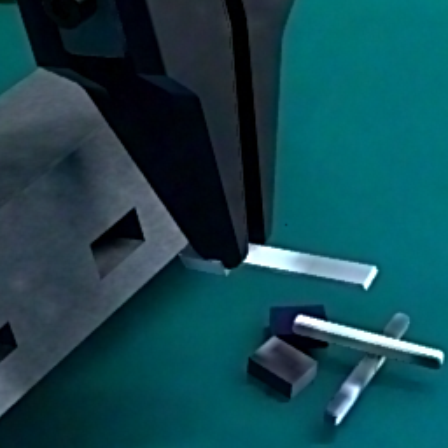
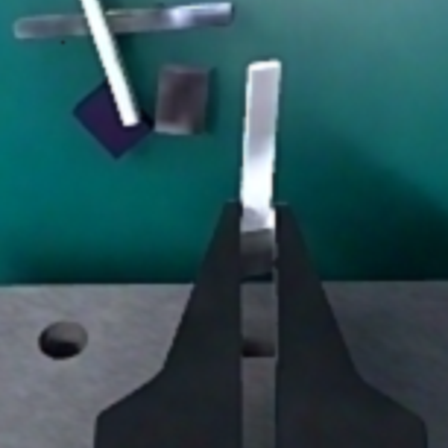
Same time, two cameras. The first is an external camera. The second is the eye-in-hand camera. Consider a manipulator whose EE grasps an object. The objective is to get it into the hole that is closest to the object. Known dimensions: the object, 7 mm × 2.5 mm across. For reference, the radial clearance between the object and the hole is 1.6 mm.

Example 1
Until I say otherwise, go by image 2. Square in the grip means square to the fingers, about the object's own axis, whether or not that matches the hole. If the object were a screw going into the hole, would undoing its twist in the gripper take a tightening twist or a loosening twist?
It would take a tightening twist of 16 degrees.
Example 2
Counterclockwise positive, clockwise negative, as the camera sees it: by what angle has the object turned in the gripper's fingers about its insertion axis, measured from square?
16°
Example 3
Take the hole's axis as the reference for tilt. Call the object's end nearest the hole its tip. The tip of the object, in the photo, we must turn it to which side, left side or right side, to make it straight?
right
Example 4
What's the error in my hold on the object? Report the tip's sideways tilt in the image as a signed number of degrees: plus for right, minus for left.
-4°
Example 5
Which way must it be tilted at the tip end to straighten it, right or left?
right
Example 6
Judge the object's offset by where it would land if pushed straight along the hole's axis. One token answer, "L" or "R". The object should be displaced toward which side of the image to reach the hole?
R
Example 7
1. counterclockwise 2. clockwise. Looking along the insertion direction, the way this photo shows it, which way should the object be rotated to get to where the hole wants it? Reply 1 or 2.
2
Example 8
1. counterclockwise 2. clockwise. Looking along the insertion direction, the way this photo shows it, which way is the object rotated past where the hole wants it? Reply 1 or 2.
1
